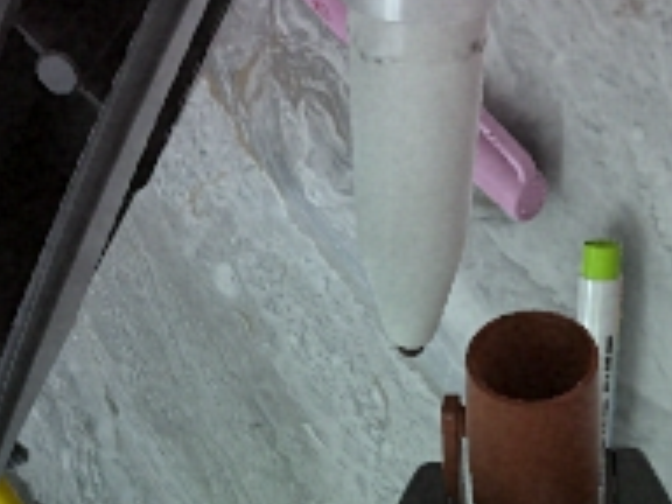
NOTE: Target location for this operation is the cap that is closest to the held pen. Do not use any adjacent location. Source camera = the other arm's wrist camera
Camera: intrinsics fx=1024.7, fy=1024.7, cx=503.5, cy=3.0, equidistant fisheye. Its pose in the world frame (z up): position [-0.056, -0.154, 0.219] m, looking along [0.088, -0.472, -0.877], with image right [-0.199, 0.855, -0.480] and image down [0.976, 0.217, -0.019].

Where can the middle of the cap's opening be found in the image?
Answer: [532, 355]
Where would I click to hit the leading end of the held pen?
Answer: [410, 353]
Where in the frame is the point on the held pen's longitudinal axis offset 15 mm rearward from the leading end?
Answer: [412, 204]
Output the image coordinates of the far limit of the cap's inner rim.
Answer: [526, 314]
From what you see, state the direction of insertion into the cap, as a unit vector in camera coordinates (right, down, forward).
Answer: [0.03, 0.88, 0.47]
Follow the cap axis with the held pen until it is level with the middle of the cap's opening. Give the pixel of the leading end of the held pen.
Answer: [414, 378]
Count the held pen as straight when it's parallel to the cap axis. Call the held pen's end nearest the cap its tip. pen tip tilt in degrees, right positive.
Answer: -6
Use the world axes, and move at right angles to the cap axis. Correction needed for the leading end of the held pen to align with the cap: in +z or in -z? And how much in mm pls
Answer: -z, 6.0 mm
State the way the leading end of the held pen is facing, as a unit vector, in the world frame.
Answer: [0.92, -0.09, -0.39]
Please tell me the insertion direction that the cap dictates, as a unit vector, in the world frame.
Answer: [0.90, 0.00, -0.44]
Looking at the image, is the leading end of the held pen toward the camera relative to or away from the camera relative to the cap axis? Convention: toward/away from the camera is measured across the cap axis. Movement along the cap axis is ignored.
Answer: toward
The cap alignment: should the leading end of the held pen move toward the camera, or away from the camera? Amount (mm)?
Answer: away, 1.5 mm
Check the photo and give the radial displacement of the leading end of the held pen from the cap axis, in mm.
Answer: 9.6 mm
